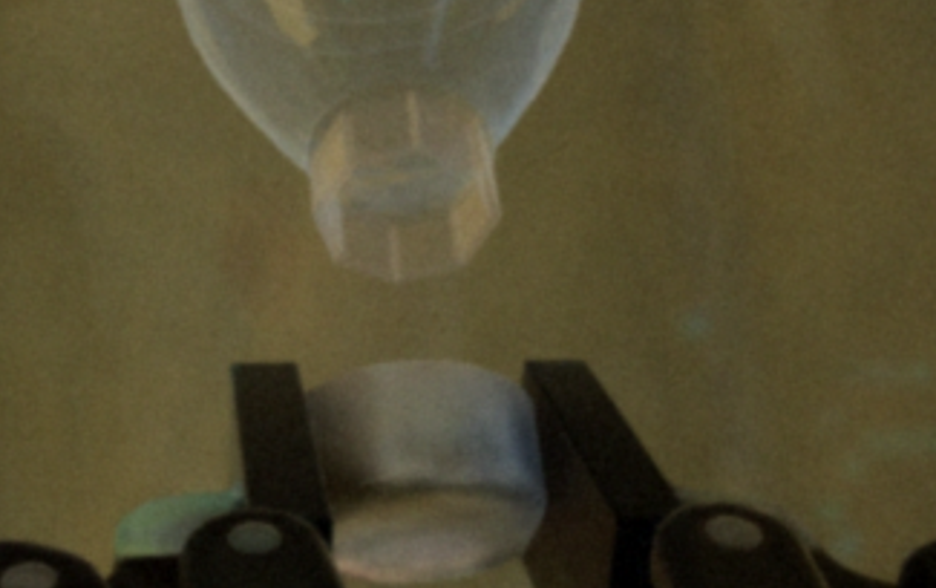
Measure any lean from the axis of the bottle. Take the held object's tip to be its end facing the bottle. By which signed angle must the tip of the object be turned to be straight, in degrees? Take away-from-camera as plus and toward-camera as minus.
+13°
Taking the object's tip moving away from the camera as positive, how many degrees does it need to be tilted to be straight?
13°
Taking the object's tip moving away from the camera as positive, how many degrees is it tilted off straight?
-13°
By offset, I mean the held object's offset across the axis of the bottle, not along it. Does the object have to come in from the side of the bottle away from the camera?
Yes
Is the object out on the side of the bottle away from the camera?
Yes
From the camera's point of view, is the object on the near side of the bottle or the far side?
The far side.
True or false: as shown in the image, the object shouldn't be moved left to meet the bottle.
True
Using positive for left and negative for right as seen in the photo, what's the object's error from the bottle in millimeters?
+2.2 mm
